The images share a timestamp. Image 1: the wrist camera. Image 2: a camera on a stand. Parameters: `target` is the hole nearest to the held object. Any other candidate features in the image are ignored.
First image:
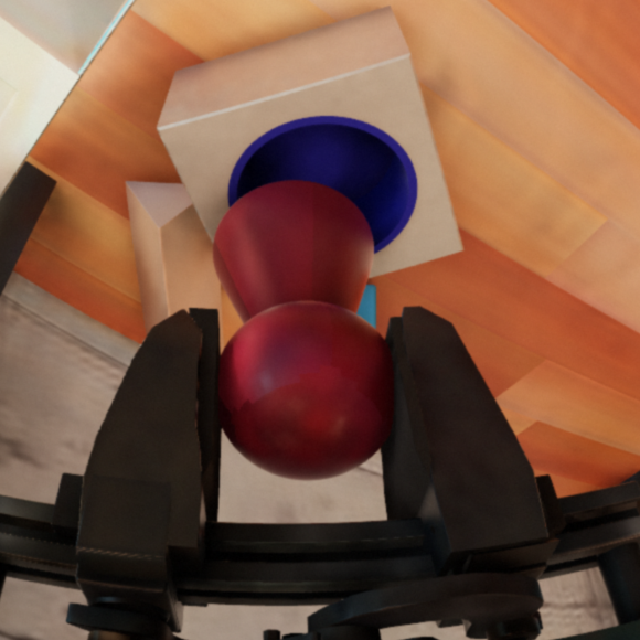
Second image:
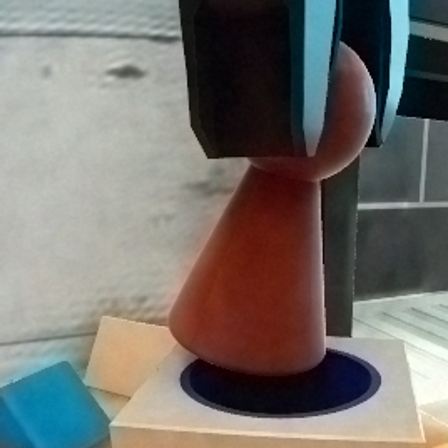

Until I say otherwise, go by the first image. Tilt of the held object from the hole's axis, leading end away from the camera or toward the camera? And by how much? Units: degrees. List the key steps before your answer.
Leading end at [293, 251]
50 mm back along its center line: [303, 370]
If it were straight, that would be at [297, 416]
The difference has a component of 38.9 px toward the camera
At about 3.17 px/mm, that's 38.9 / 3.17 = 12.3 mm
Its back end leans asin(12.3 / 50) = 14° that way, so its leading end points away from the camera
Answer: 14° away

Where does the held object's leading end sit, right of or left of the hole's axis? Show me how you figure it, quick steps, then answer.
Leading end at [293, 251], hole at [323, 197]
Gap along the axis ≈ 5.3 mm
Pushed straight in, it lands at [293, 238]
Its miss has a component of 32.3 px left
Scale that way ≈ 4.09 px/mm
Offset = 32.3 / 4.09 = 7.9 mm
Answer: Left

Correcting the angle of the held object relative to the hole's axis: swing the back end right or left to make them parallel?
Left

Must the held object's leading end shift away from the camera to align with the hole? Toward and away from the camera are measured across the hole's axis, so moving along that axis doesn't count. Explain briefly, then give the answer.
The first image: leading end at [293, 251], hole at [323, 197]
The second image: leading end at [246, 336], hole at [280, 375]
Let g be the gap along the axis, d the offset away from the first image's camera, and s the offset to the right in the first image
s ≈ -7.9 mm
In the first image it looks 12.7 mm out along the axis: 0.59 g + 0.81 d + 0.03 s = 12.7
In the second image it looks 9.3 mm out along the axis: 0.93 g + 0.14 d - 0.34 s = 9.3
Solving: g = 5.3 mm, d = 12.1 mm
Answer: No
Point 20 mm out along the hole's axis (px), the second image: [281, 289]
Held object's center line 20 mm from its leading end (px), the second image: [264, 259]
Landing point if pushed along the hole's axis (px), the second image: [246, 357]

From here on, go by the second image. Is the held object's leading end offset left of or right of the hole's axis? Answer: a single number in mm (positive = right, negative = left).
-8.0
